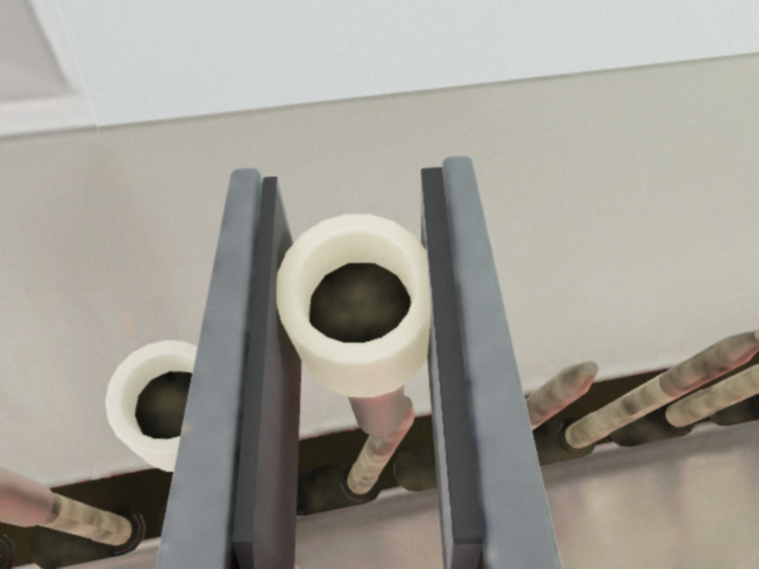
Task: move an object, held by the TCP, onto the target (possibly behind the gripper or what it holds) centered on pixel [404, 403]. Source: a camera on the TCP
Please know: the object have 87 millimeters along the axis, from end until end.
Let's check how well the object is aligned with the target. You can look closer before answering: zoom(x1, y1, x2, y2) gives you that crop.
zoom(320, 350, 440, 470)
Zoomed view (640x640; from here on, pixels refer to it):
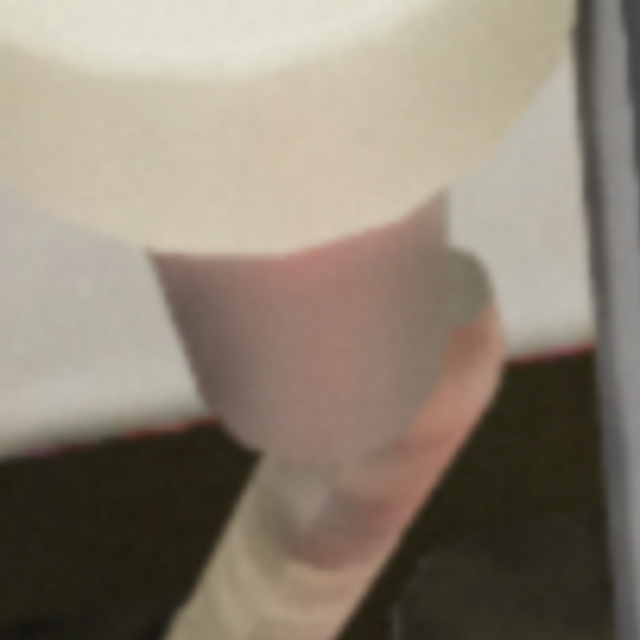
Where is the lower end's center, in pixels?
[317, 331]
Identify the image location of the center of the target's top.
[450, 286]
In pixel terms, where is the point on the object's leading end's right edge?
[451, 331]
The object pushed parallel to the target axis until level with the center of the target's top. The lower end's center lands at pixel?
[306, 355]
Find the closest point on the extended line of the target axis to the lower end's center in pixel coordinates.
[465, 261]
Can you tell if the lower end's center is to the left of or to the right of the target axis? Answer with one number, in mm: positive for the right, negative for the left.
-6.8
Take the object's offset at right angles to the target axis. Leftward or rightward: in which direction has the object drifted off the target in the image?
Leftward
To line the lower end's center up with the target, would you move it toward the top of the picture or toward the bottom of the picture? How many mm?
Up, 3.4 mm
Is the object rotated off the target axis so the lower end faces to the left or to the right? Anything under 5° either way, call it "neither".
Right
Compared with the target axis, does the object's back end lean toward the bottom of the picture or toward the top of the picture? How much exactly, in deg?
Down, 2°
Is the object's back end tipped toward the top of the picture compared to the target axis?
No
